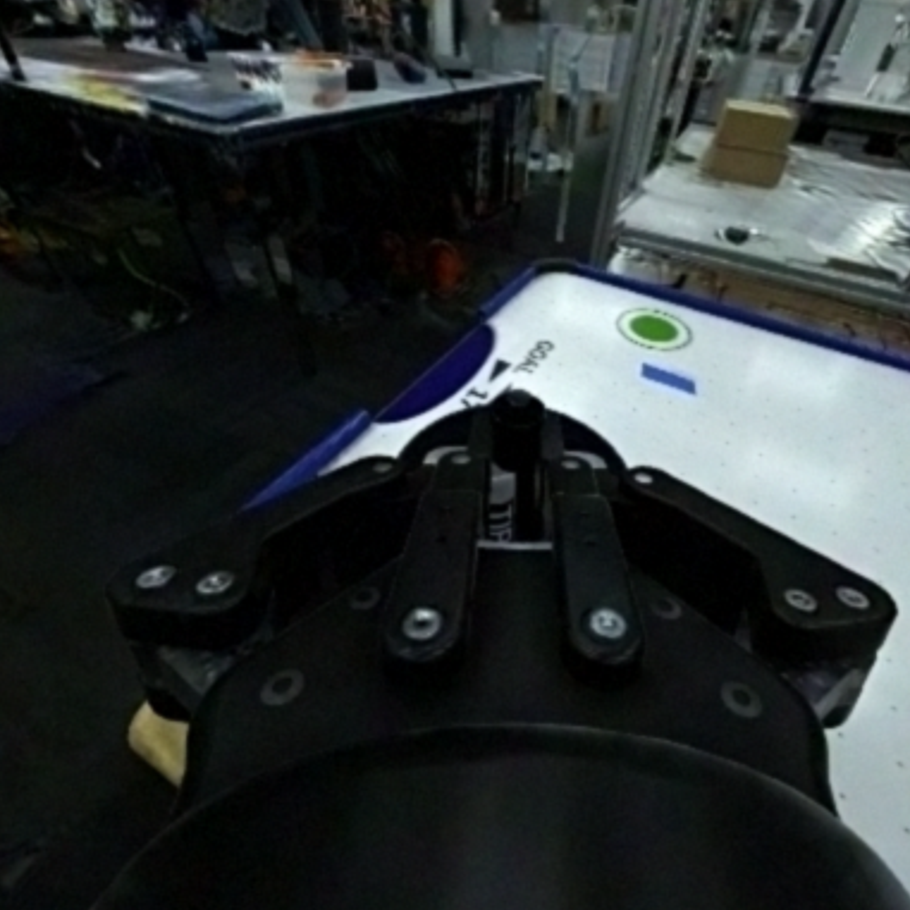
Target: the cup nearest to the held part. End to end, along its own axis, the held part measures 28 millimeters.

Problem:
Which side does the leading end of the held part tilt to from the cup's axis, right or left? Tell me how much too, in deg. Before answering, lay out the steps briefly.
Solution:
Leading end at (514, 457)
20 mm back along its center line: (517, 415)
If it were straight, that would be at (518, 416)
The difference has a component of 0.9 px left
At about 3.06 px/mm, that's 0.9 / 3.06 = 0.3 mm
Its back end leans asin(0.3 / 20) = 1° that way, so its leading end points right
=> right, 1 degree
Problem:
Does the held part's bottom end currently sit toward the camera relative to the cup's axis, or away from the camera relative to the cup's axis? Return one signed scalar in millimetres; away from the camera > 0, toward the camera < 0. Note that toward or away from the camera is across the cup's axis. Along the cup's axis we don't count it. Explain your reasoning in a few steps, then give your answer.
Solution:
Leading end at (514, 457), cup at (513, 484)
Gap along the axis ≈ 4.9 mm
Pushed straight in, it lands at (513, 466)
Its miss has a component of 18.6 px away from the camera
Scale that way ≈ 2.16 px/mm
Offset = 18.6 / 2.16 = 8.6 mm
=> 8.6
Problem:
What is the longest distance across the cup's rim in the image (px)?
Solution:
244 px
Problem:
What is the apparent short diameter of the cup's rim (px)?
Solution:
196 px
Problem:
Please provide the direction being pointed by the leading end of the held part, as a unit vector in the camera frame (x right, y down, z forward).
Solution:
[-0.07, 0.73, 0.68]
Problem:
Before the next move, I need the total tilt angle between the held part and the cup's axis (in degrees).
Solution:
1 degree
